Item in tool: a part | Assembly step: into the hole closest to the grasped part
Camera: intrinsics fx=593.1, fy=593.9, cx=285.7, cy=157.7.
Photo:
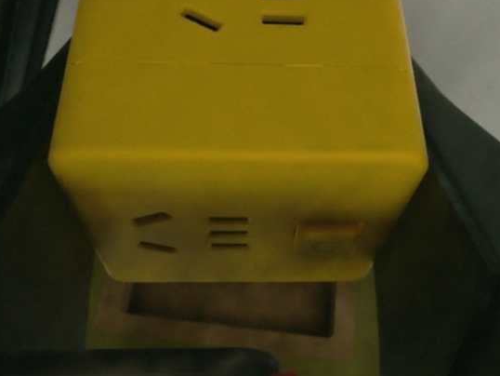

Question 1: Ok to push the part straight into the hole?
Not yet. Twist the part 7° clockwise, as seen from its back end. Then push it straight in.
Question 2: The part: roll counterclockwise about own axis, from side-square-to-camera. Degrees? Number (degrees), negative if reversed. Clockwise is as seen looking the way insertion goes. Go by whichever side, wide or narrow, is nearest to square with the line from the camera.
1
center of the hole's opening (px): [240, 228]
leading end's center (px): [241, 174]
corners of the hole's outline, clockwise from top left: [161, 134], [344, 157], [333, 338], [117, 312]
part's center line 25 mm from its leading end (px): [242, 121]
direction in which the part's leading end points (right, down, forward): [-0.08, 0.50, 0.86]
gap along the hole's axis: 36 mm
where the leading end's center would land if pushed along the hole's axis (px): [240, 229]
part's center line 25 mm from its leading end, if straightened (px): [242, 122]
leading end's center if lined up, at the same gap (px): [241, 173]
